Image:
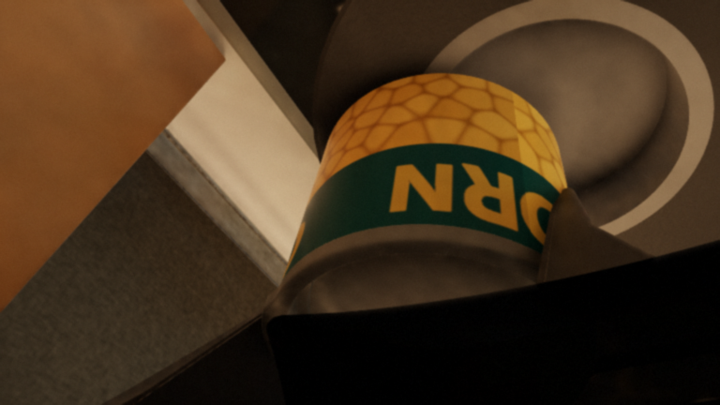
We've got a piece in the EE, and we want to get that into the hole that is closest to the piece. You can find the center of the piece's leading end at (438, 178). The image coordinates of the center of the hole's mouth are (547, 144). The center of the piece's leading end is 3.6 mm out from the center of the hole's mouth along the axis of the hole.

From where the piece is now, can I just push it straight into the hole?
No. Tilt the piece's rear end 3 deg nearer to the camera, pivoting on its leading end. Shift the piece 29 mm to the right and 6 mm nearer to the camera. Then guide it straight in.
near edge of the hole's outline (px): (549, 20)
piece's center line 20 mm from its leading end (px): (435, 228)
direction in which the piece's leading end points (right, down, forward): [0.14, -0.65, 0.74]
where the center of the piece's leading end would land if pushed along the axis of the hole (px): (438, 171)
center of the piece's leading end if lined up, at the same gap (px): (548, 151)
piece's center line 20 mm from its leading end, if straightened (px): (434, 225)
